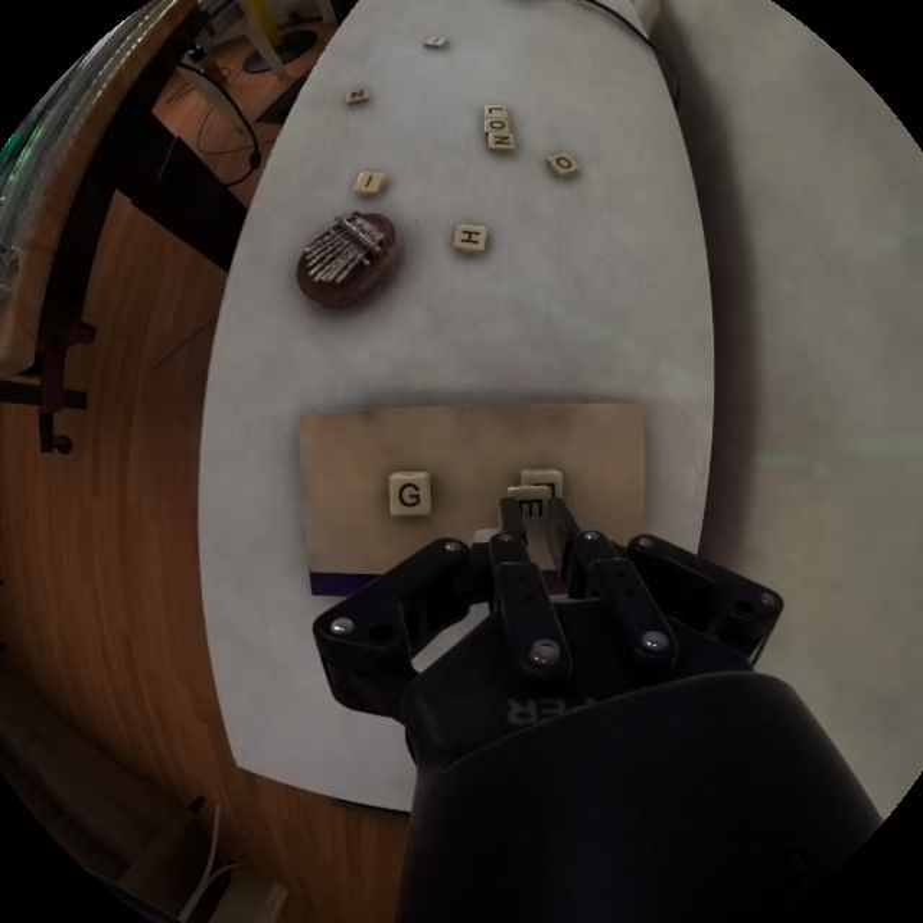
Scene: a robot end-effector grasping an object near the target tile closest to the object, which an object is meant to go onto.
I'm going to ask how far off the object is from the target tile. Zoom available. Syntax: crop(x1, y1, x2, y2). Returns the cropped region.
crop(440, 430, 590, 580)
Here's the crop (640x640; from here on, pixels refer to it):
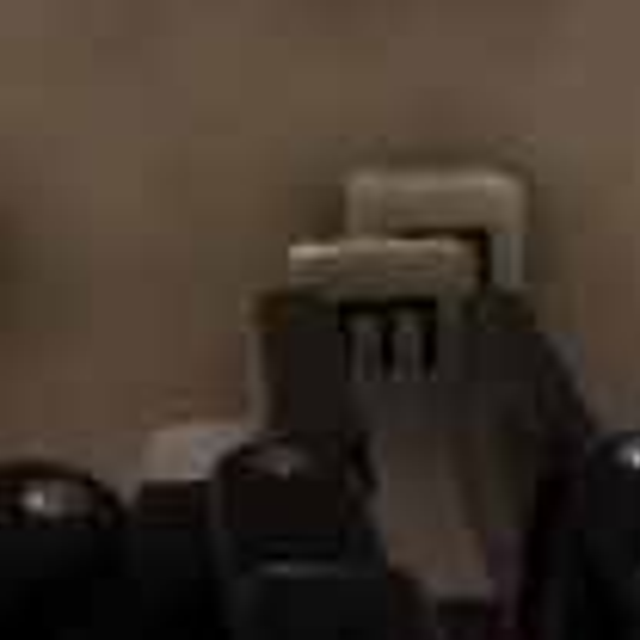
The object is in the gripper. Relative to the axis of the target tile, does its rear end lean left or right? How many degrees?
Can't tell exactly from this view: probably between 30 degrees left and 5 degrees right. I'd look again from closer, or from another side.
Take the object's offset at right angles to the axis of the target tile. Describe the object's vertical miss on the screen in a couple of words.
Too far down
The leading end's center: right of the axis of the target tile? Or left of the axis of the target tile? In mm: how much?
Left, 10 mm
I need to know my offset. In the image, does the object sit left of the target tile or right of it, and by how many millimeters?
Left of it, 10 mm
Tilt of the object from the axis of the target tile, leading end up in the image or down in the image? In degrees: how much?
Hard to tell from this view: probably between 13 degrees up and 21 degrees down. A closer look or another angle would help.
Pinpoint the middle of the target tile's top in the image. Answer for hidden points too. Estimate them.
[444, 262]
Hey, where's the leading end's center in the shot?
[375, 329]
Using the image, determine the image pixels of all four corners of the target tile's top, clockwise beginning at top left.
[360, 183], [523, 177], [524, 340], [363, 348]
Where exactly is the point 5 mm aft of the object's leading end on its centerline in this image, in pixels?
[382, 336]
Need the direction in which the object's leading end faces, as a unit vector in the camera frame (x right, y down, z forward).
[0.03, -0.04, 1.00]
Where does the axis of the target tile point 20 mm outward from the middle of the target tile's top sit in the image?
[480, 283]
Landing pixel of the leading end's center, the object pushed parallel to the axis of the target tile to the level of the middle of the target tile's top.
[358, 311]
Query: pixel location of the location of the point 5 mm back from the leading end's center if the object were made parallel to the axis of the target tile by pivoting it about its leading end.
[382, 336]
